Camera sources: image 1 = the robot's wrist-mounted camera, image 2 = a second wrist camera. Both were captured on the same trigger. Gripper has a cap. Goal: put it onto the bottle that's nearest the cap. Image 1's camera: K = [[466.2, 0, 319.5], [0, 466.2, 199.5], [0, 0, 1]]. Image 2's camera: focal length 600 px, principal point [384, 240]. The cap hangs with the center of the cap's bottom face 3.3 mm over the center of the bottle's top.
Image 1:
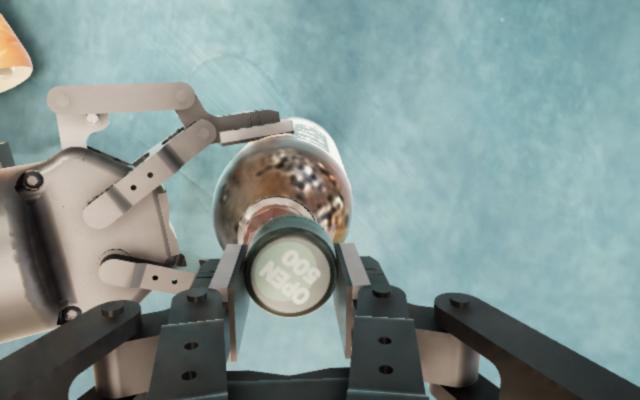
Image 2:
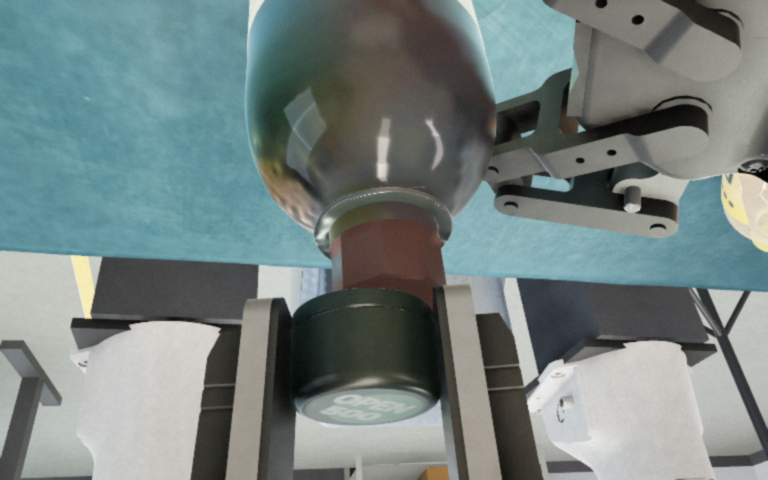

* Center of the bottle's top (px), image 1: [274, 252]
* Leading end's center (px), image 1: [291, 255]
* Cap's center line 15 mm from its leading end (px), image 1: [291, 270]
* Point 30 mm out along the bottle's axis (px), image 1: [267, 288]
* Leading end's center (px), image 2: [362, 319]
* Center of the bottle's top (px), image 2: [390, 302]
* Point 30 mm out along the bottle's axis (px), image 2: [403, 445]
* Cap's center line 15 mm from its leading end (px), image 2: [365, 388]
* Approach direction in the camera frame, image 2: [-0.08, -0.83, 0.55]
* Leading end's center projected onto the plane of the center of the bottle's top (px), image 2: [361, 305]
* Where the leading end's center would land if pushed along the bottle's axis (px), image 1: [291, 252]
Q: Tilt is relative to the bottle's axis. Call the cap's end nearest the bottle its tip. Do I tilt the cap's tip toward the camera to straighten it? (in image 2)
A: No.
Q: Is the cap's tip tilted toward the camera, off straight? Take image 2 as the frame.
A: Yes.
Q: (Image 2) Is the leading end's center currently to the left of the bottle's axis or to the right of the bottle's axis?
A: Left
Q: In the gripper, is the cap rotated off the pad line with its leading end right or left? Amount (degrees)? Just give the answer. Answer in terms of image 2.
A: Left, 0.2 deg
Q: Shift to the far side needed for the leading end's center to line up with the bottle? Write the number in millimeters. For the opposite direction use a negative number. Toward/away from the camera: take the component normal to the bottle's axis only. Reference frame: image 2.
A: 0
